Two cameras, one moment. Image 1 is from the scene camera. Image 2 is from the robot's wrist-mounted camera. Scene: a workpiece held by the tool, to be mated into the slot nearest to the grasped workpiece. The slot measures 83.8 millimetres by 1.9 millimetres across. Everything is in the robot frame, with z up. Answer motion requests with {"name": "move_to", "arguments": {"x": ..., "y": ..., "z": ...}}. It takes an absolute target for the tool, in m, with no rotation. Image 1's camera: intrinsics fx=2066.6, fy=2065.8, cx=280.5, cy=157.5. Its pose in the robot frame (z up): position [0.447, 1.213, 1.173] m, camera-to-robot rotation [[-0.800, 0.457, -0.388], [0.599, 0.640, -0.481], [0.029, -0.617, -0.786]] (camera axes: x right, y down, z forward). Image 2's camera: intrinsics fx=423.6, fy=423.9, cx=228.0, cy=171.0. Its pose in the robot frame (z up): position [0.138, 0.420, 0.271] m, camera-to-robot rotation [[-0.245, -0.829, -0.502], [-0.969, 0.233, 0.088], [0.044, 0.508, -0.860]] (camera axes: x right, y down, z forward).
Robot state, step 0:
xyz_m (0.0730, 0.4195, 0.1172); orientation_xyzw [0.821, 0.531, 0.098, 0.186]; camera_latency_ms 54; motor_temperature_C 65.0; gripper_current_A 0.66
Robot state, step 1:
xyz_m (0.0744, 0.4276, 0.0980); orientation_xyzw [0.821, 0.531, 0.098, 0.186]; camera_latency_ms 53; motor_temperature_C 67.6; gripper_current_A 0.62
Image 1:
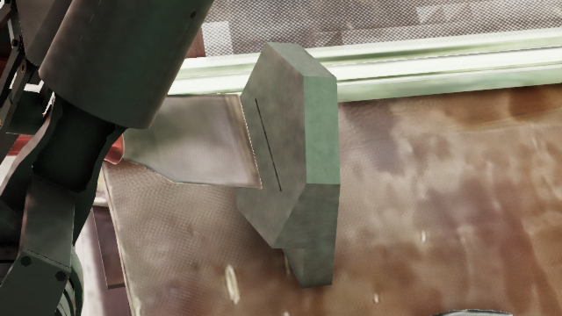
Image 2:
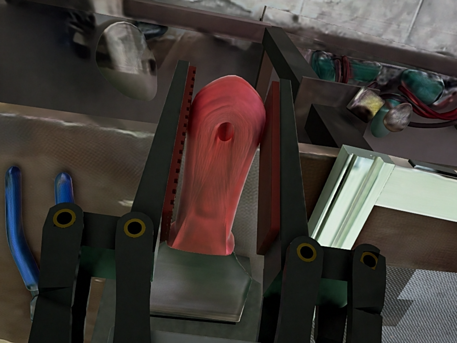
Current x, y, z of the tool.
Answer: (0.0744, 0.4276, 0.0980)
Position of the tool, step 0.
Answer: (0.0730, 0.4195, 0.1172)
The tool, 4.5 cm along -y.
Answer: {"name": "move_to", "arguments": {"x": 0.0744, "y": 0.3826, "z": 0.0980}}
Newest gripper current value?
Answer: 0.62 A
